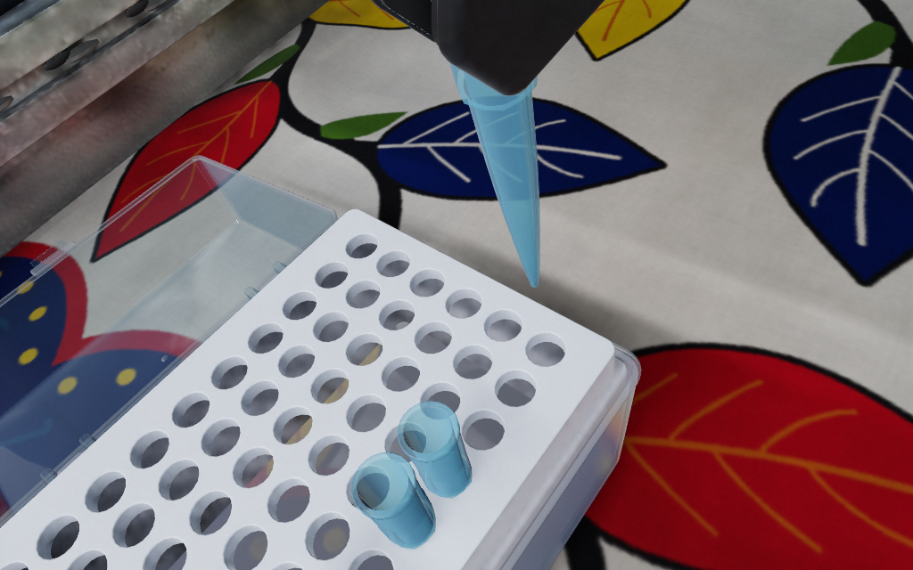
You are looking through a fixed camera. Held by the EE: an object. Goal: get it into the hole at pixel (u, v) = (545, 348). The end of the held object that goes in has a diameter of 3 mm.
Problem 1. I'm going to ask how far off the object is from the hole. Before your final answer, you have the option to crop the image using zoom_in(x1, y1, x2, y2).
zoom_in(410, 110, 700, 400)
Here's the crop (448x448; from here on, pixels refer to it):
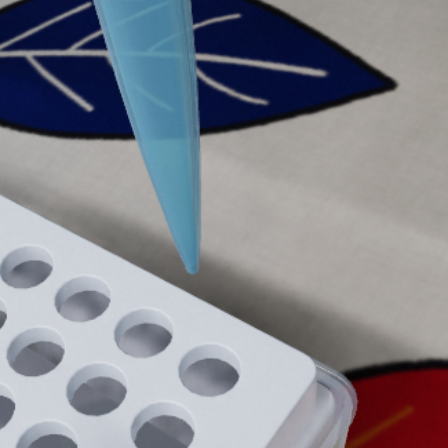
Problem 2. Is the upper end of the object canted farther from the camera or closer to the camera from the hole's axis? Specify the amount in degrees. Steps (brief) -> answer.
If it were straight, the object would be seen about 37° from end-on
It's seen about 25° from end-on
Its upper end leans 37 - 25 = 12° closer to the camera, so its leading end points farther from the camera
So: 12 degrees closer
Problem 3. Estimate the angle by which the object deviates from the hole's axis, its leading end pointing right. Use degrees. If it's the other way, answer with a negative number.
+2
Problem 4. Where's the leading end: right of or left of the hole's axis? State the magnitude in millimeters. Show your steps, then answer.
Leading end at (192, 268), hole at (209, 368)
Gap along the axis ≈ 17.0 mm
Pushed straight in, it lands at (199, 345)
Its miss has a component of 8.5 px left
Scale that way ≈ 7.69 px/mm
Offset = 8.5 / 7.69 = 1.1 mm
So: 1.1 mm left
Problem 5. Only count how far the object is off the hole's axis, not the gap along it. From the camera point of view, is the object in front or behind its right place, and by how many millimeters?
Behind, 3.6 mm
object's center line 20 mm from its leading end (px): (177, 183)
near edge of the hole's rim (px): (211, 395)
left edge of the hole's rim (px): (178, 370)
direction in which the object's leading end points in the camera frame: [0.19, 0.42, 0.89]
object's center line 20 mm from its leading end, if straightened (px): (182, 149)
